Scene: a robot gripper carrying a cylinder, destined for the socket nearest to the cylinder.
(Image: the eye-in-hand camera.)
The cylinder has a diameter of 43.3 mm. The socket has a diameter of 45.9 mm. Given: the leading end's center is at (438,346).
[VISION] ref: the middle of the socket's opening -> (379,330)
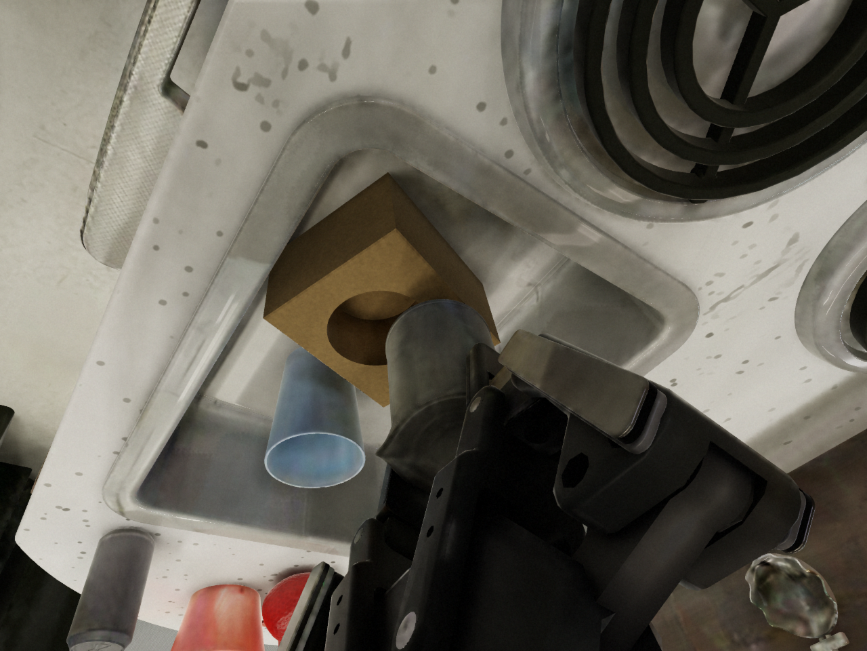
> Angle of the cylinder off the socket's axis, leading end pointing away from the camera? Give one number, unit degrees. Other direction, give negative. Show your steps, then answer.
If it were straight, the cylinder would be seen about 46° from end-on
It's seen about 32° from end-on
Its tail end leans 46 - 32 = 14° closer to the camera, so its leading end points farther from the camera
So: +14

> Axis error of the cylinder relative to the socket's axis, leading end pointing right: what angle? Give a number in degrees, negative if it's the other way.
+1

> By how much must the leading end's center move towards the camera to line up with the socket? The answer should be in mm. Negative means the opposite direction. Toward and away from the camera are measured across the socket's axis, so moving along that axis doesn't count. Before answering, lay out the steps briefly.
Leading end at (438,346), socket at (379,330)
Gap along the axis ≈ 23.0 mm
Pushed straight in, it lands at (431,309)
Its miss has a component of 14.3 px closer to the camera
Scale that way ≈ 1.66 px/mm
Offset = 14.3 / 1.66 = 8.6 mm
So: -8.6
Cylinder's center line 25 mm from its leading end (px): (445,381)
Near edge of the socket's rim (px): (371,291)
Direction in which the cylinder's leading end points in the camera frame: [-0.10, -0.49, 0.86]
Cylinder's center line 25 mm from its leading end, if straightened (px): (447,393)
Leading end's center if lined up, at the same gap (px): (382,368)
